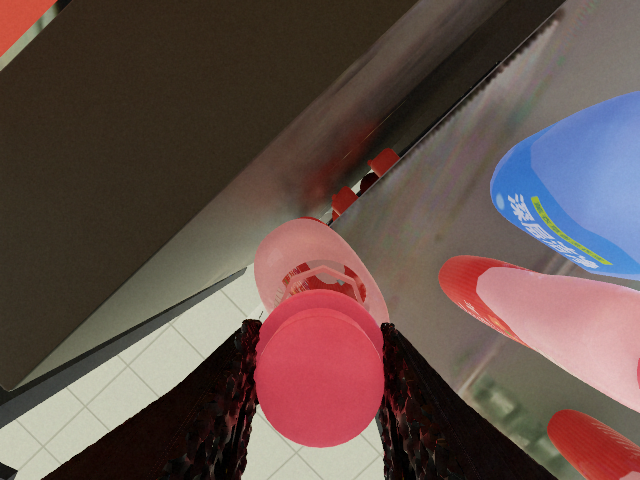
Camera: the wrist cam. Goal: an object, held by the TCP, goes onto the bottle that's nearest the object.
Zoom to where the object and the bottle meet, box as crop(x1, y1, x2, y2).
crop(170, 210, 440, 480)
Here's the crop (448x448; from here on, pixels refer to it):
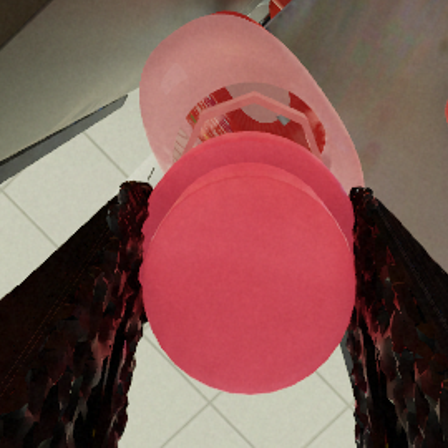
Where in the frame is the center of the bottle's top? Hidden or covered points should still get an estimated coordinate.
[251, 170]
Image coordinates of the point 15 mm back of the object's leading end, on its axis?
[248, 259]
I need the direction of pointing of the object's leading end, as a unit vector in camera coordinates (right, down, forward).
[0.00, 0.09, 1.00]
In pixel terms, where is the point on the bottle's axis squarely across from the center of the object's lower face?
[252, 193]
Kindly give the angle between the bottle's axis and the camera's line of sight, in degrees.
14
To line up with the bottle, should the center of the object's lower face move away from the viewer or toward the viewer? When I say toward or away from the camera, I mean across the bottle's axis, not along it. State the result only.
toward
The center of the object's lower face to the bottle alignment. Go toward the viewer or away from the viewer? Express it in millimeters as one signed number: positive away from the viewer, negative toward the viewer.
-7.5
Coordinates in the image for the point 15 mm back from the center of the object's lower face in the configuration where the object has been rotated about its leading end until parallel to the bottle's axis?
[248, 272]
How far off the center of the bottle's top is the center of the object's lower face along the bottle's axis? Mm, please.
Unclear from nearly end-on: about 10 to 23 mm. A side view would help.
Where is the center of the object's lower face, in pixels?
[248, 235]
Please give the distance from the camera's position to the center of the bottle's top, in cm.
11.9 cm
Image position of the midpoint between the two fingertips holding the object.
[250, 214]
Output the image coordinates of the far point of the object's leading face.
[249, 344]
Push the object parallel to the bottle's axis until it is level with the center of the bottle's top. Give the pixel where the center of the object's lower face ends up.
[248, 206]
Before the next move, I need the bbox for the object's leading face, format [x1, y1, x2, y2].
[145, 131, 352, 343]
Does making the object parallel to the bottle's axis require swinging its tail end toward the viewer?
no
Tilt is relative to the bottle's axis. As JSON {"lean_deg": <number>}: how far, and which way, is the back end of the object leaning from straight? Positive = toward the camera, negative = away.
{"lean_deg": 7}
